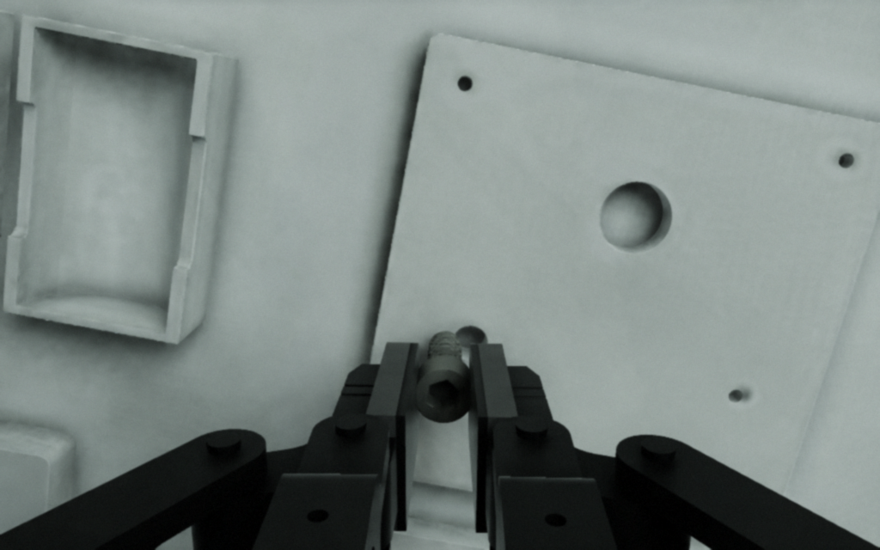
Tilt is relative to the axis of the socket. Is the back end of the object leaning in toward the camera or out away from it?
away
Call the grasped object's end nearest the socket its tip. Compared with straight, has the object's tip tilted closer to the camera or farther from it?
Closer to the camera.
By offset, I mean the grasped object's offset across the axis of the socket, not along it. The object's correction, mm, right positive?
6 mm
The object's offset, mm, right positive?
-6 mm
